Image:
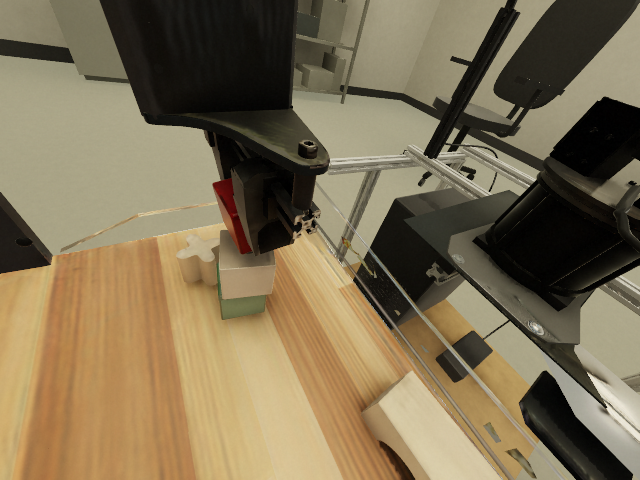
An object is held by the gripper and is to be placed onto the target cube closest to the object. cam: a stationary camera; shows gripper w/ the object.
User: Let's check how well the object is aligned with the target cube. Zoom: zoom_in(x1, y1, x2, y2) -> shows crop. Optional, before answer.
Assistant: zoom_in(180, 170, 310, 300)
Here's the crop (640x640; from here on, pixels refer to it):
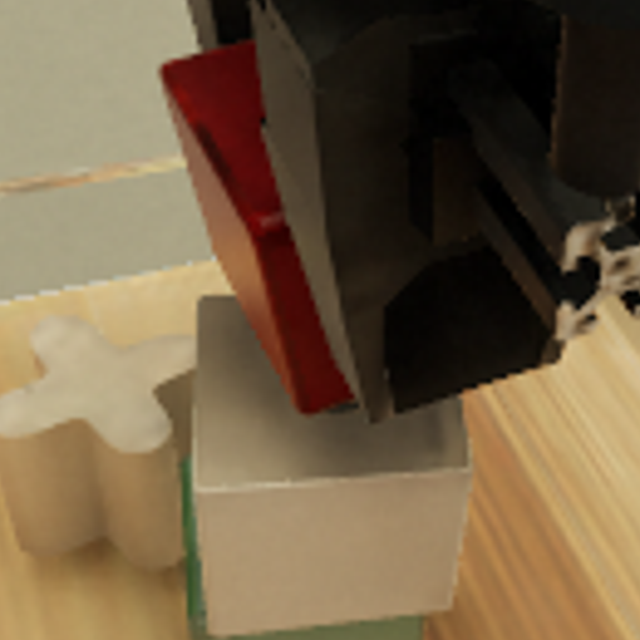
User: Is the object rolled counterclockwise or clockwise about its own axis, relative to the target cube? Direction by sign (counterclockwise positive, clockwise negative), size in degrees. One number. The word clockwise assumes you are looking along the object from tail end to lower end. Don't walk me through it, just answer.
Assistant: 17.4
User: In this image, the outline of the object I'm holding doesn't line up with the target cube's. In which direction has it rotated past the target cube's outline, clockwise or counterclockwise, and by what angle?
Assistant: Counterclockwise, 17.4°.
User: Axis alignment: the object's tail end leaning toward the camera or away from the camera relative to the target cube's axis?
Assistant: toward
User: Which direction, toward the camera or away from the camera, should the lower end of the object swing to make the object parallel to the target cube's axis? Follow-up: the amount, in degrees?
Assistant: 4.2° toward
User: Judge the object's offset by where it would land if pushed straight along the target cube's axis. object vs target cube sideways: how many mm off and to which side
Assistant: 5.4 mm, right
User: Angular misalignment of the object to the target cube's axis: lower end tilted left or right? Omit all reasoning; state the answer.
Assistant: right
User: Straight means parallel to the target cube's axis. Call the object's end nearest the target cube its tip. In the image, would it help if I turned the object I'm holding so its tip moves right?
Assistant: No
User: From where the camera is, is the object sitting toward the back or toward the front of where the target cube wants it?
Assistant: back
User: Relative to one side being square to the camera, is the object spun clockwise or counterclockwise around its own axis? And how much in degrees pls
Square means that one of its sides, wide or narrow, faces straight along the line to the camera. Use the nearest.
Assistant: 16.1° counterclockwise
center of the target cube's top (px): (330, 376)
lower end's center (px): (381, 293)
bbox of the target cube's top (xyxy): [190, 285, 477, 491]
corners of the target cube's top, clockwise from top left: (194, 291), (442, 285), (477, 469), (190, 491)
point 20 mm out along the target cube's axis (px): (331, 244)
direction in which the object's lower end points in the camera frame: [-0.09, 0.65, 0.75]
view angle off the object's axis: 43.7°
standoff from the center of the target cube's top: 5.4 mm
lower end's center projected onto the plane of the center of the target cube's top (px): (379, 326)
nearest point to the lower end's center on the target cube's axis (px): (331, 343)
